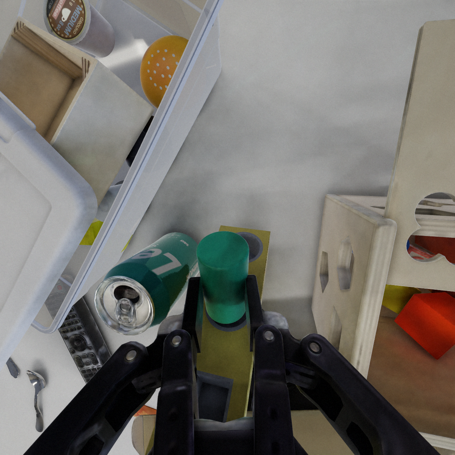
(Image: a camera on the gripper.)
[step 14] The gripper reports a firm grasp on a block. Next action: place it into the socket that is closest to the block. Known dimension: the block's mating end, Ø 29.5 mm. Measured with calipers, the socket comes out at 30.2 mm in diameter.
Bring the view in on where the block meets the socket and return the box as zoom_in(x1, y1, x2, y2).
zoom_in(160, 250, 280, 370)
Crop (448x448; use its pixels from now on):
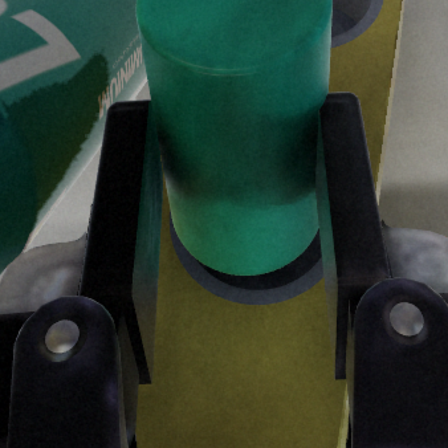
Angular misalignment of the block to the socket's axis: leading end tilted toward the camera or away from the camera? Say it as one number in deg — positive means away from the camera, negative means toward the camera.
-5
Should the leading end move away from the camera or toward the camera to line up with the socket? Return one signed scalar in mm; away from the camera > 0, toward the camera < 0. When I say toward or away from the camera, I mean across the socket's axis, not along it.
0
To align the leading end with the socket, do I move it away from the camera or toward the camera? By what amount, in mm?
0 mm
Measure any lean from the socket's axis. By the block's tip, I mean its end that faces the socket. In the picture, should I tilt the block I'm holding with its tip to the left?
No
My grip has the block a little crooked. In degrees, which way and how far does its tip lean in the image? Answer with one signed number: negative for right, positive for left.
2°
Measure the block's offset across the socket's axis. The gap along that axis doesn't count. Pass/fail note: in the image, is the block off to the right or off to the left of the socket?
Off to the left
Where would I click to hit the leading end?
[247, 204]
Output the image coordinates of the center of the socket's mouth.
[258, 212]
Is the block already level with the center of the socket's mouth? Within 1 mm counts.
No
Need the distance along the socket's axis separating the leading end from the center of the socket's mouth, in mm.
5 mm
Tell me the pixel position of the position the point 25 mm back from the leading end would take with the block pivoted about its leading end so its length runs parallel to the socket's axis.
[237, 141]
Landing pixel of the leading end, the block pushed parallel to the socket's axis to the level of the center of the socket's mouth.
[249, 215]
